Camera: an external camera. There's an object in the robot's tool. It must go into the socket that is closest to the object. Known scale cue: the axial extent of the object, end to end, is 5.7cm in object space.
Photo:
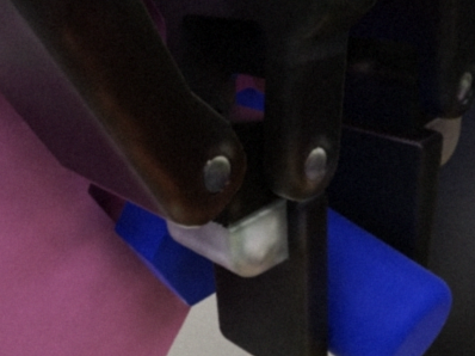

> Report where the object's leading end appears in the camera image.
[200, 186]
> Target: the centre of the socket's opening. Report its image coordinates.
[184, 148]
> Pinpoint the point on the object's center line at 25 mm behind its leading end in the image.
[282, 244]
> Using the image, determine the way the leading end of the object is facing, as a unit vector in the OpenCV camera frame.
[-0.60, -0.50, 0.62]
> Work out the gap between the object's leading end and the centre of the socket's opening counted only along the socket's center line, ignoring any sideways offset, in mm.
2
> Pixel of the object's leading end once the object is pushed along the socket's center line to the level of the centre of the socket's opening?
[195, 182]
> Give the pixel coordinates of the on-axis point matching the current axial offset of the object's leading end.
[189, 152]
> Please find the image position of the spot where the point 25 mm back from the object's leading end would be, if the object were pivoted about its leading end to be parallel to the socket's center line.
[282, 243]
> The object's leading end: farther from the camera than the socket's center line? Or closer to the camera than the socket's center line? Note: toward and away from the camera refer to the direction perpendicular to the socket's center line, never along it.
farther
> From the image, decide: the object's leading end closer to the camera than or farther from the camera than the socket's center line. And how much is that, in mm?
11 mm farther
